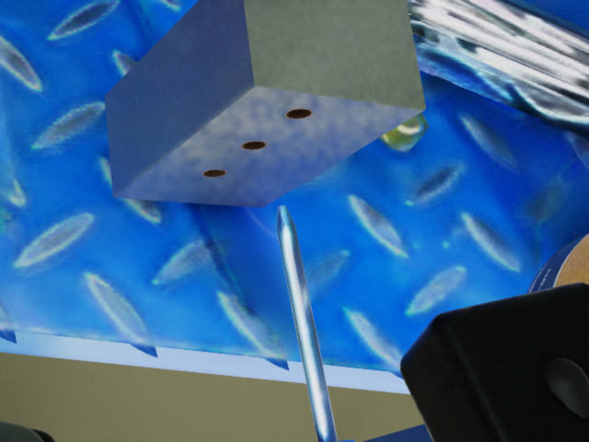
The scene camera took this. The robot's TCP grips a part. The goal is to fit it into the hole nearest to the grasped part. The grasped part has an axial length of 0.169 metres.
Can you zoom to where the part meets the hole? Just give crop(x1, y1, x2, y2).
crop(180, 80, 420, 320)
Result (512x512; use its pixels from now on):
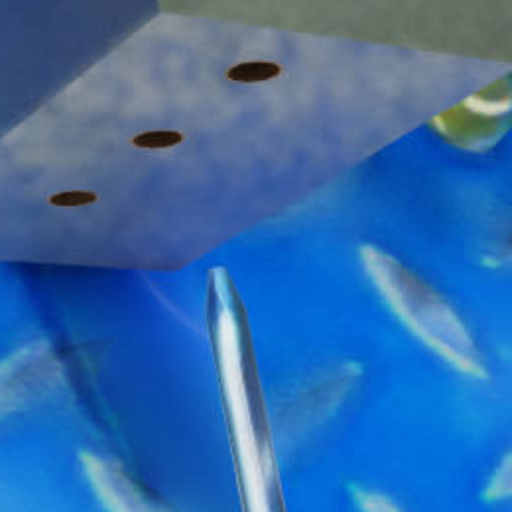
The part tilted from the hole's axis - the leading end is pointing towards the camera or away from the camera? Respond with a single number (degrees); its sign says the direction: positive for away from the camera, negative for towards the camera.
-11
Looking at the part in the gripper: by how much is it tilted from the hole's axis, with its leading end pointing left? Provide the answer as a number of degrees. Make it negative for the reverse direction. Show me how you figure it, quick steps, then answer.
Leading end at (216, 267)
20 mm back along its center line: (245, 408)
If it were straight, that would be at (235, 406)
The difference has a component of 9.8 px right
At about 7.3 px/mm, that's 9.8 / 7.3 = 1.3 mm
Its tail end leans asin(1.3 / 20) = 4° that way, so its leading end points left
Final answer: +4
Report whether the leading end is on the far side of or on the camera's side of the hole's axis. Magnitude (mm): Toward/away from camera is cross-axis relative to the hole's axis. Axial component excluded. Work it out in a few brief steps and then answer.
Leading end at (216, 267), hole at (157, 139)
Gap along the axis ≈ 18.2 mm
Pushed straight in, it lands at (200, 145)
Its miss has a component of 11.7 px away from the camera
Scale that way ≈ 2.5 px/mm
Offset = 11.7 / 2.5 = 4.7 mm
Final answer: far side, 4.7 mm
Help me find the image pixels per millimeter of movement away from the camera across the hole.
2.5
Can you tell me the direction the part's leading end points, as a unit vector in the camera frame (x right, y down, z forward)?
[-0.20, -0.98, 0.08]
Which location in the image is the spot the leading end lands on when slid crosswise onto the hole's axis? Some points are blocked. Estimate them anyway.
(173, 263)
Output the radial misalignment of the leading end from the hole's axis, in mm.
7.4 mm
